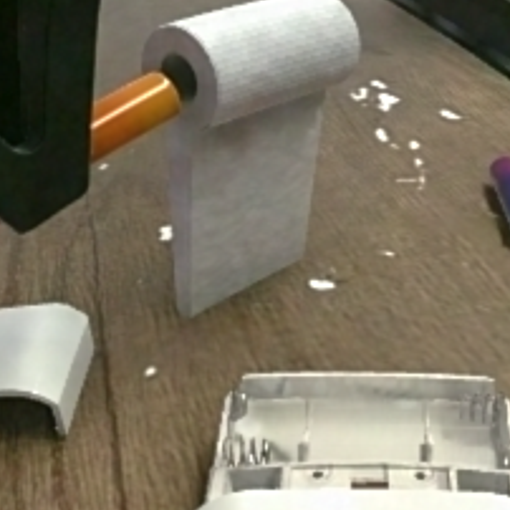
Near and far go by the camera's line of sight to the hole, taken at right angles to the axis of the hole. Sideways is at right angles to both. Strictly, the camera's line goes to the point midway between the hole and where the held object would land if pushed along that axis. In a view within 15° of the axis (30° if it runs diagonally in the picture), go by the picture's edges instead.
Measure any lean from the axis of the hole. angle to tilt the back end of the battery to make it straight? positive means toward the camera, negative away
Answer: +8°

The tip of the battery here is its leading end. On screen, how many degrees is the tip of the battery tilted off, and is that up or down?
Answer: 8°, up

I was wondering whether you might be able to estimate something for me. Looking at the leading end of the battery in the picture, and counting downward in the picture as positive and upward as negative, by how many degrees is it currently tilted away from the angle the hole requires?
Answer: -8°

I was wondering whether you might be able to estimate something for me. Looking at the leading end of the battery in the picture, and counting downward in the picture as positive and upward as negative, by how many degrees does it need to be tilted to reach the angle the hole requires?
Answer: +8°

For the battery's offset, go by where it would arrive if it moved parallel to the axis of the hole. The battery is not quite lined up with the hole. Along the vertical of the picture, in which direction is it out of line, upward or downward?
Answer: Downward
